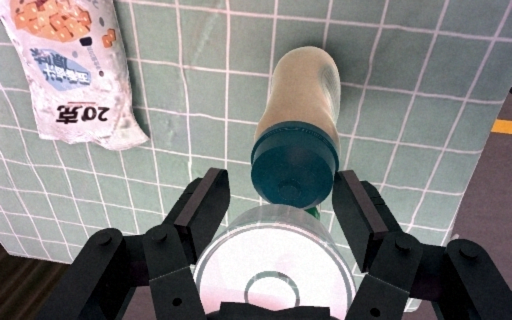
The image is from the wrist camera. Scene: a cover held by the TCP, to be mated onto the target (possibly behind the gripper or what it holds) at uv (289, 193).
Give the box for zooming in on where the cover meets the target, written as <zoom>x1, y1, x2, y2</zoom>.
<zoom>160, 110, 370, 320</zoom>
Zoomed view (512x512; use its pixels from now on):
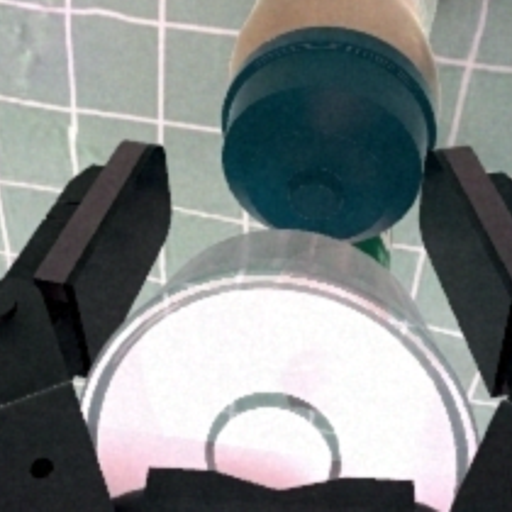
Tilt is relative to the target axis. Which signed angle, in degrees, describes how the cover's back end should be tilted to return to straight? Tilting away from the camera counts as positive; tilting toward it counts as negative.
+25°
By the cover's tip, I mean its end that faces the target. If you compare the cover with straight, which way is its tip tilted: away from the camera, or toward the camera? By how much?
Away from the camera, 25 degrees
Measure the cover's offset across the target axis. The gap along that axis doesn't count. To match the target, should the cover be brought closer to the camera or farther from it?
Farther
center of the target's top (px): (314, 203)
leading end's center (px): (285, 369)
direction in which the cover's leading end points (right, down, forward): [0.13, -0.19, 0.97]
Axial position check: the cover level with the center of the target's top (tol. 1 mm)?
no
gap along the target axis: 43.0 mm
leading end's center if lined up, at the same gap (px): (287, 375)
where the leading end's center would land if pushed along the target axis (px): (313, 196)
